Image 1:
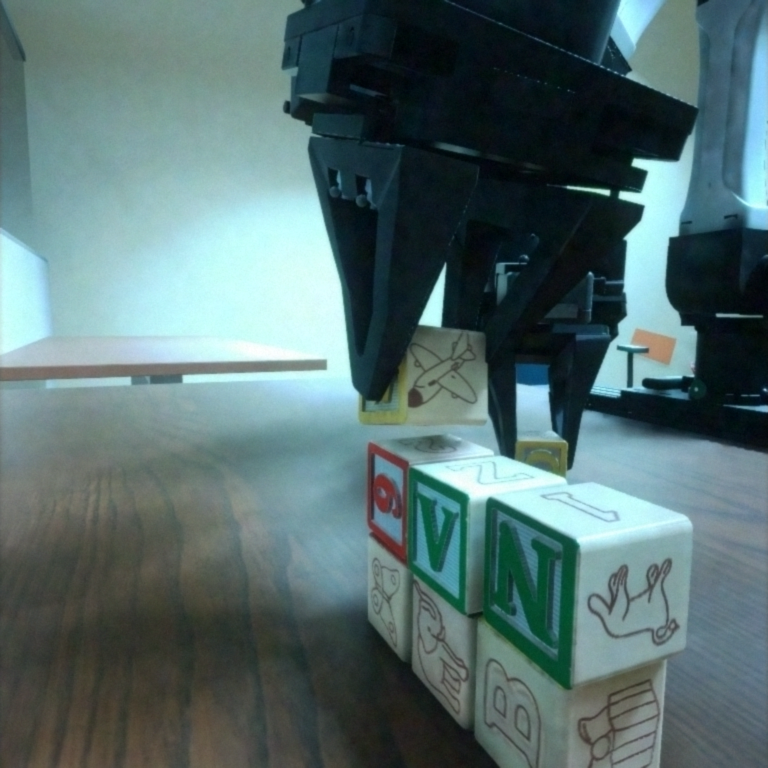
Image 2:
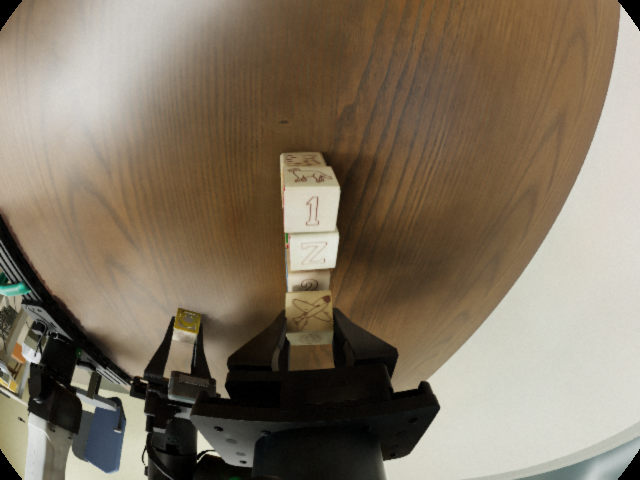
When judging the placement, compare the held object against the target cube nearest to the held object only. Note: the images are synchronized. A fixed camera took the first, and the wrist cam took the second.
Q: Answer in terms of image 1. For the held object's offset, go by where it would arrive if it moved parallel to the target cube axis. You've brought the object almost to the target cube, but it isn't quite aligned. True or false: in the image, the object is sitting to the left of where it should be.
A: True
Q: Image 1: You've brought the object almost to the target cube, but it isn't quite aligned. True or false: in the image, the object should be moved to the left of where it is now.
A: False
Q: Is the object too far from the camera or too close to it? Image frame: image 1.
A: Too far from the camera, by 5.5 mm.
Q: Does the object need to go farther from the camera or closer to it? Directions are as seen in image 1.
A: Closer to the camera, by 5.5 mm.
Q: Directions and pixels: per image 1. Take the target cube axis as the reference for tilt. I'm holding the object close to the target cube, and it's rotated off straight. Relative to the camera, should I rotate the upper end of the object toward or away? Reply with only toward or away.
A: toward
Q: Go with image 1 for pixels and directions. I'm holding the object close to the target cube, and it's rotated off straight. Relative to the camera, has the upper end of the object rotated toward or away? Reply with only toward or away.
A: away
